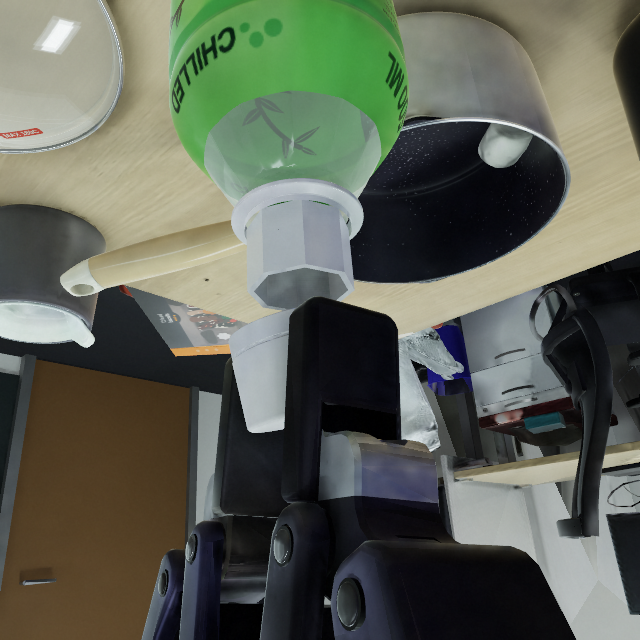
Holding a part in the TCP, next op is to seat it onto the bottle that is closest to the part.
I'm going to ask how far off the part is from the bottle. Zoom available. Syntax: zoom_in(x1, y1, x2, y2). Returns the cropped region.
zoom_in(140, 240, 360, 460)
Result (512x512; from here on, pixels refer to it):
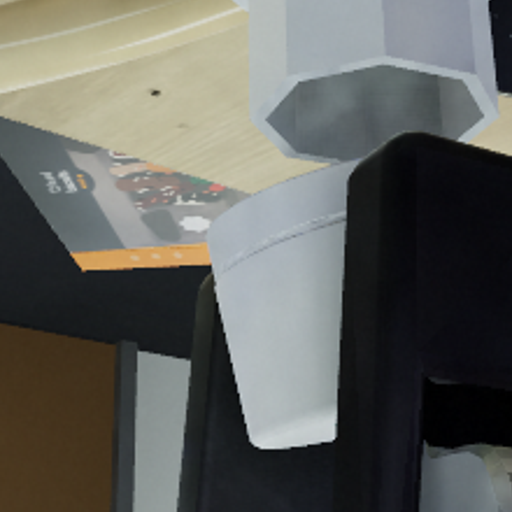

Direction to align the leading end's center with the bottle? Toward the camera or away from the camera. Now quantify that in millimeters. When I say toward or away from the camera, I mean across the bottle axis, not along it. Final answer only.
Away, 0.1 mm

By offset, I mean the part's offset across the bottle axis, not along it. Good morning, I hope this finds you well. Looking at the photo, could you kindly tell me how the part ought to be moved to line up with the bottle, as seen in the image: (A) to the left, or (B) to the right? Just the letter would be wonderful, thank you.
B

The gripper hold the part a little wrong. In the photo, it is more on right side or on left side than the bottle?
Left side

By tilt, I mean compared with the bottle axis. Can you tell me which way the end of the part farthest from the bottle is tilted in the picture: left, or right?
Right

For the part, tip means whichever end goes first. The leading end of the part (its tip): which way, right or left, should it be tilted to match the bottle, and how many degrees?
Right, 11°

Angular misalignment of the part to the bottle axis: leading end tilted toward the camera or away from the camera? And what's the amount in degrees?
Toward, 8°
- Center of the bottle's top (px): [375, 118]
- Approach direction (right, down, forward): [-0.07, -0.91, 0.40]
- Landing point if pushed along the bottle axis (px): [353, 119]
